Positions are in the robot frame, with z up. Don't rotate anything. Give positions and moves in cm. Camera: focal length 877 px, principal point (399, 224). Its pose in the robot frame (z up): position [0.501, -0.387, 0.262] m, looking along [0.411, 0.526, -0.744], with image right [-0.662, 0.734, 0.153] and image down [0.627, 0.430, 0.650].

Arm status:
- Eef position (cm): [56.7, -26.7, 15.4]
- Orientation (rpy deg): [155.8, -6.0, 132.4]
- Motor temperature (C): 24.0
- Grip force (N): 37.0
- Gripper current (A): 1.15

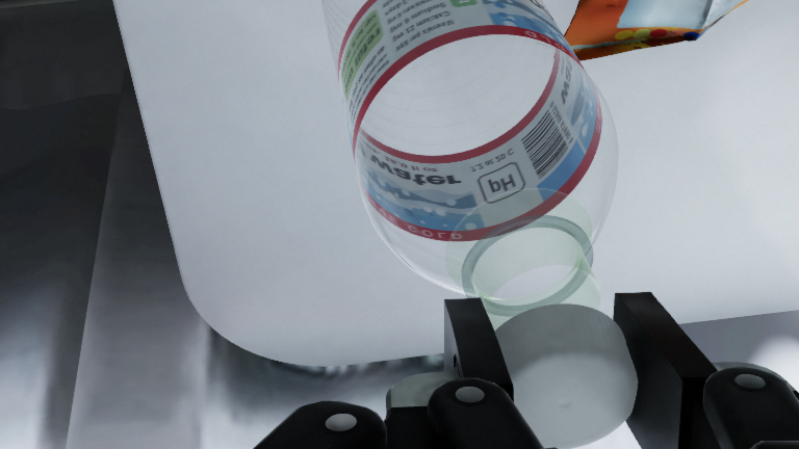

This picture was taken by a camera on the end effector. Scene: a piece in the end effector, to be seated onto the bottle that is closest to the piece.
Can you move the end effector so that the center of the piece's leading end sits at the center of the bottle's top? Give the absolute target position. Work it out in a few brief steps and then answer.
Now at [56.7, -26.7, 15.4]
Move by [0.0, 0.3, -2.5]
x: 56.7 + 0.0 = 56.7
y: -26.7 + 0.3 = -26.4
z: 15.4 - 2.5 = 12.9
=> [56.7, -26.4, 12.9]
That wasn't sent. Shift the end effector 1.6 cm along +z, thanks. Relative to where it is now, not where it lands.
[0.0, 0.0, 1.6]
